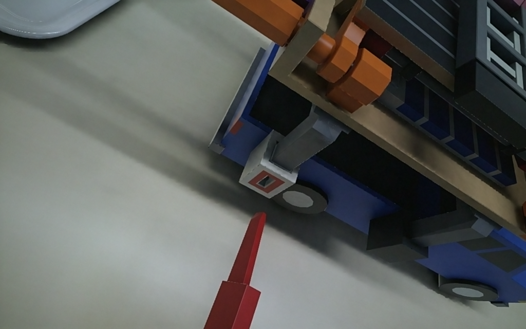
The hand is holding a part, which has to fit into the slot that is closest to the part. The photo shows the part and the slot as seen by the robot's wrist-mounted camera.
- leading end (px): (260,213)
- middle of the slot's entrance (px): (265,182)
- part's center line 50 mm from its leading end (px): (223,314)
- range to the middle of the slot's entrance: 16.7 cm
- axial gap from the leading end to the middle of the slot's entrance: 0.0196 m
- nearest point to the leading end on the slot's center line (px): (254,212)
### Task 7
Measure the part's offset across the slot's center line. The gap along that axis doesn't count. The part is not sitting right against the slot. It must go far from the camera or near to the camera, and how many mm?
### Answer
Far from the camera, by 2.7 mm.
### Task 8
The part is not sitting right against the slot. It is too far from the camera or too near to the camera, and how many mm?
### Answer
Too near to the camera, by 2.7 mm.
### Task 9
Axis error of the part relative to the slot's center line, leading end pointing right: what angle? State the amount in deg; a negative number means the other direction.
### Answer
0
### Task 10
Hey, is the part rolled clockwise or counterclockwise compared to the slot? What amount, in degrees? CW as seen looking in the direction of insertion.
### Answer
Unclear from this view: somewhere between 39° clockwise and 9° clockwise. I'd look again from closer, or from another side.
